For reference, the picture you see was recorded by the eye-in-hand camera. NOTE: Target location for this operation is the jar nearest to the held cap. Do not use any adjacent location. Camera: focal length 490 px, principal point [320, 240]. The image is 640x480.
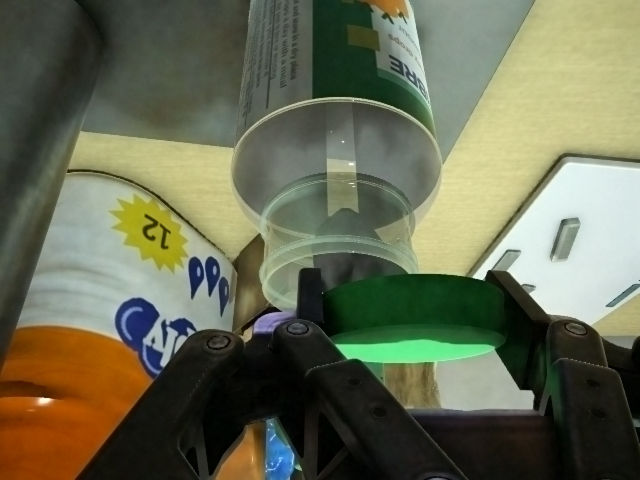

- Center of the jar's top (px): [339, 291]
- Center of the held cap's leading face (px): [407, 304]
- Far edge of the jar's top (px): [345, 322]
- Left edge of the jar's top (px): [263, 295]
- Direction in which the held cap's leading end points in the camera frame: [0.00, -0.92, 0.40]
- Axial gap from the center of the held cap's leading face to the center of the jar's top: 6.7 mm
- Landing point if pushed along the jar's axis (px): [405, 286]
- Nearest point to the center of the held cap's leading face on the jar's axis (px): [339, 309]
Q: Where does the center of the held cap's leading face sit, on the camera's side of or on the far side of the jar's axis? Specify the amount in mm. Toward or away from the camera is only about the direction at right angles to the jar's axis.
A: 0.7 mm to the camera's side
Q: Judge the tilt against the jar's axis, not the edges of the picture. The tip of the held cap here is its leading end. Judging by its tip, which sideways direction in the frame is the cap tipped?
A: Right
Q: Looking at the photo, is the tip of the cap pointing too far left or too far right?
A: It's pointing too far right.
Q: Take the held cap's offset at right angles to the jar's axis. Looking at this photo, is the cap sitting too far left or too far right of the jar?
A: It's sitting too far right.
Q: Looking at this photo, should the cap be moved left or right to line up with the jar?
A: It should be moved left.
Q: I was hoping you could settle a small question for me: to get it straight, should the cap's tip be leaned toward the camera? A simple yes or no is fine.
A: No
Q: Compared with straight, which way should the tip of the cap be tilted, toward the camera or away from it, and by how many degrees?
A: Away from the camera, 9°
